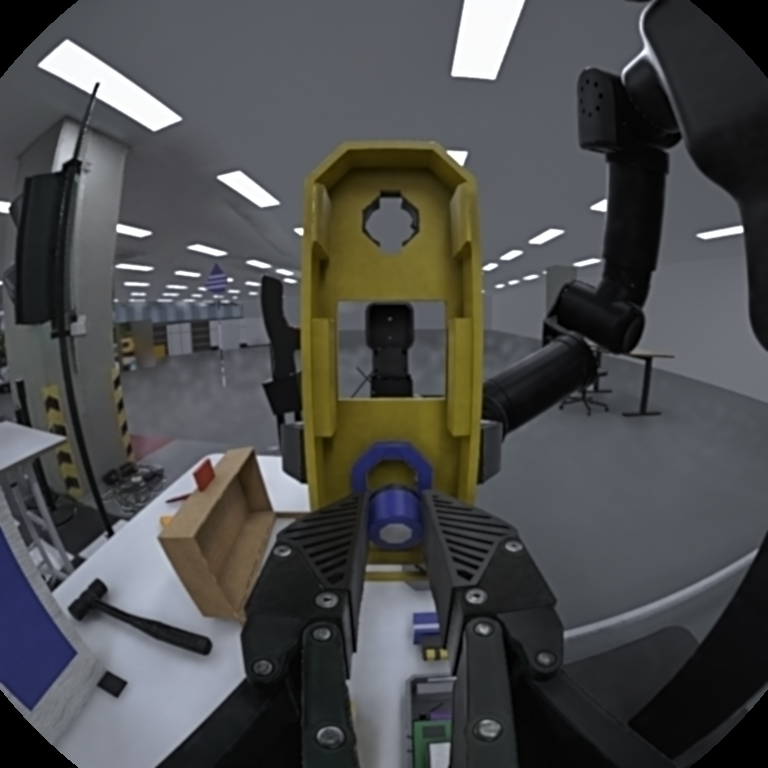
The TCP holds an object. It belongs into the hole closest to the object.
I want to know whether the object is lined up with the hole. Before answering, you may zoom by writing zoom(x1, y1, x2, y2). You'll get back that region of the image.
zoom(310, 440, 440, 570)
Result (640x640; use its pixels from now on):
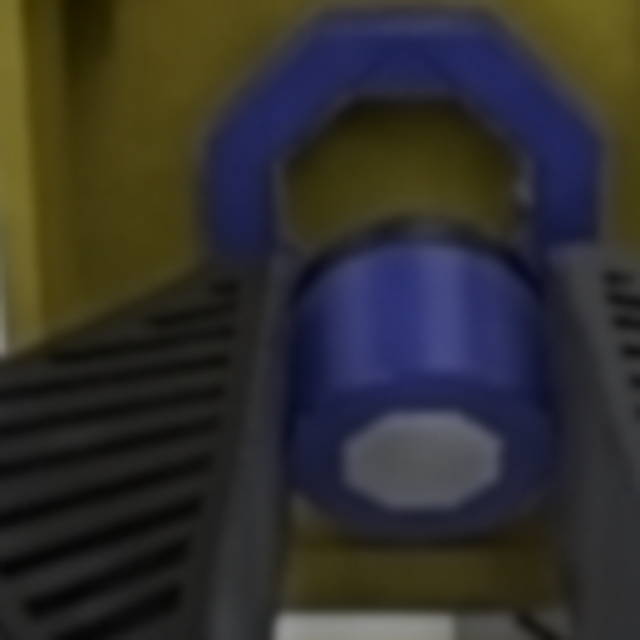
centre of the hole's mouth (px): (403, 218)
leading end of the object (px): (414, 289)
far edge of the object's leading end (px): (418, 368)
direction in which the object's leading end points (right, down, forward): [-0.01, -0.44, 0.90]
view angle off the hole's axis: 24 degrees
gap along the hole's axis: 7.3 mm
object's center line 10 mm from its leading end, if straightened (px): (417, 342)
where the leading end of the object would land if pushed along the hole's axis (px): (412, 255)
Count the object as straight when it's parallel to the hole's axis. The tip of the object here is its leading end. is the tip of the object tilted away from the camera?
no
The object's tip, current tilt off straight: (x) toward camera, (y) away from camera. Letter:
x
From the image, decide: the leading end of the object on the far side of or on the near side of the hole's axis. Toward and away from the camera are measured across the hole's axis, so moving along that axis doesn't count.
far side
